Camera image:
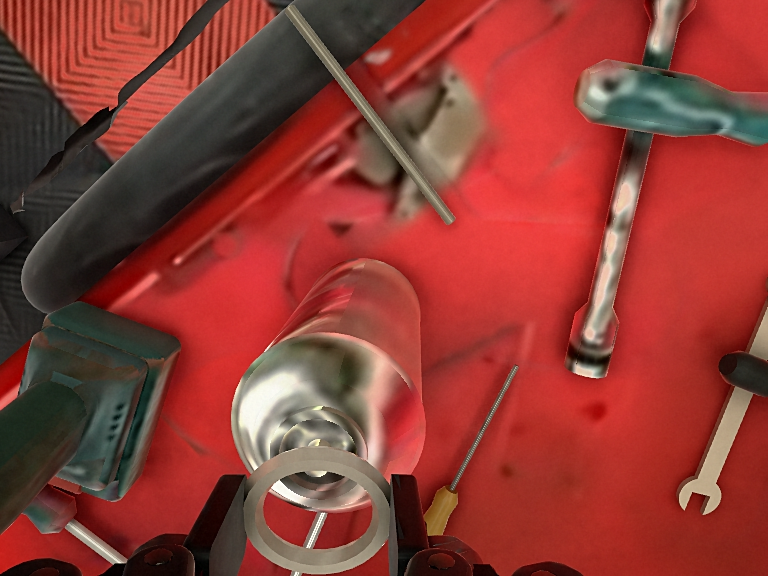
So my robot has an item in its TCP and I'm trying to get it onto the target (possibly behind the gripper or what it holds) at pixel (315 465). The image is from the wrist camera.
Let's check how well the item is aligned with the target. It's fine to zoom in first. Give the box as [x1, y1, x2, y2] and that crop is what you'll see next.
[190, 346, 420, 576]
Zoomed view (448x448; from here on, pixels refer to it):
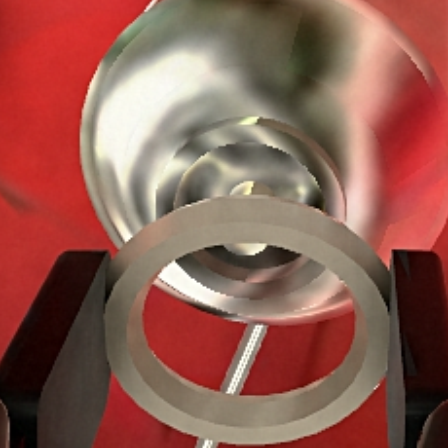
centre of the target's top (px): [243, 232]
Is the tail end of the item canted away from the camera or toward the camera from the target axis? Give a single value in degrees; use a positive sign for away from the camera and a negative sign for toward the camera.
9
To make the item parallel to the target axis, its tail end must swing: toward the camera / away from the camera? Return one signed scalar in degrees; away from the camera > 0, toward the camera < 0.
-9
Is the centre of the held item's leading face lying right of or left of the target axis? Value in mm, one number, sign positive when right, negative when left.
4
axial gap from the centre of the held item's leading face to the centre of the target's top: 18 mm
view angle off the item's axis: 43 degrees
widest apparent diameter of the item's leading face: 293 px
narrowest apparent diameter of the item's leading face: 227 px
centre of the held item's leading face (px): [251, 308]
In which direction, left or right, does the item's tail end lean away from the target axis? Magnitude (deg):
right, 6 degrees
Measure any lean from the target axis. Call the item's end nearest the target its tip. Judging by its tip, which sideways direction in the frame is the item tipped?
Left
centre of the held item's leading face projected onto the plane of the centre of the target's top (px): [269, 240]
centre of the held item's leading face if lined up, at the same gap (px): [222, 300]
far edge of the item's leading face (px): [217, 413]
